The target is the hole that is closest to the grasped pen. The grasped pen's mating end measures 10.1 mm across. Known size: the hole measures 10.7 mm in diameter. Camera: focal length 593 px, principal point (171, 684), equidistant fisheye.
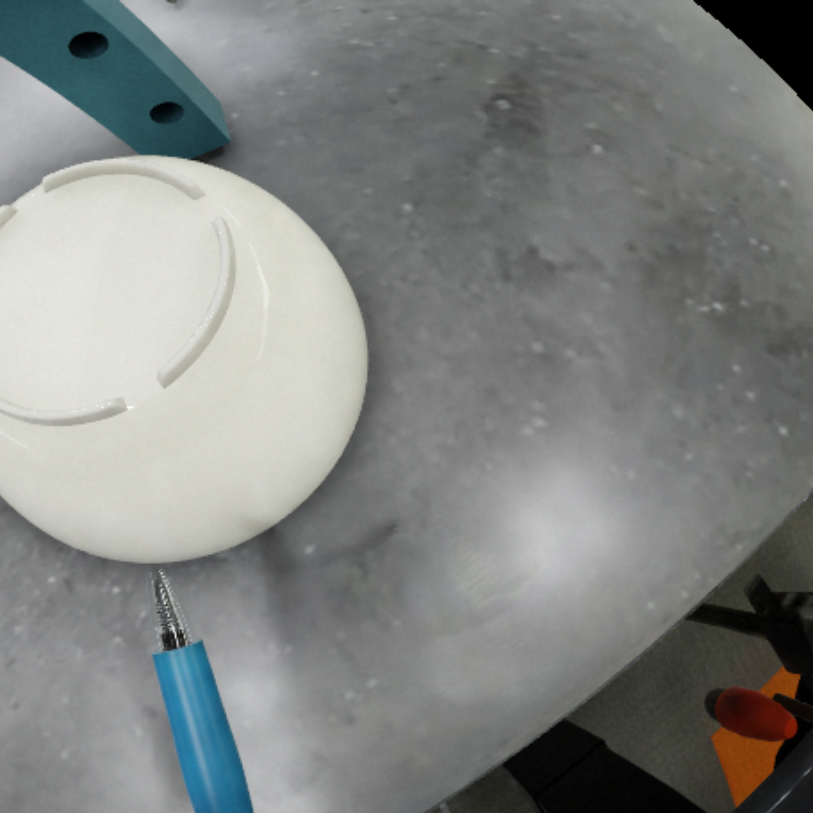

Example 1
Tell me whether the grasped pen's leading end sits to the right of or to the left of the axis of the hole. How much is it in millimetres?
Left, 1 mm
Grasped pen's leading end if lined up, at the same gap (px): (158, 571)
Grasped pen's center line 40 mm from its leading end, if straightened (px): (182, 779)
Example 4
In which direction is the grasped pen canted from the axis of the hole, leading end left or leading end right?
Left
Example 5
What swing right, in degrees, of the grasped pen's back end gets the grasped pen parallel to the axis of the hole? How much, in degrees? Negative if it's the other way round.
-8.7
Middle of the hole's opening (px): (88, 45)
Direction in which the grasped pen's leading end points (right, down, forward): [-0.28, -0.95, -0.16]
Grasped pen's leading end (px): (154, 571)
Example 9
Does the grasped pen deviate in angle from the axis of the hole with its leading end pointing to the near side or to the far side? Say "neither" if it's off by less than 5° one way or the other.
neither
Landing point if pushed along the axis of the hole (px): (85, 38)
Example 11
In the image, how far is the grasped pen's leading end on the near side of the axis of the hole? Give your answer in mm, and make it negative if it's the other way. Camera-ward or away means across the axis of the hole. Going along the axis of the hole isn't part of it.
3
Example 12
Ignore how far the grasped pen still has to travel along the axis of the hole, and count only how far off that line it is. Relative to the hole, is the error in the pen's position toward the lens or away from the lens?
Toward the lens
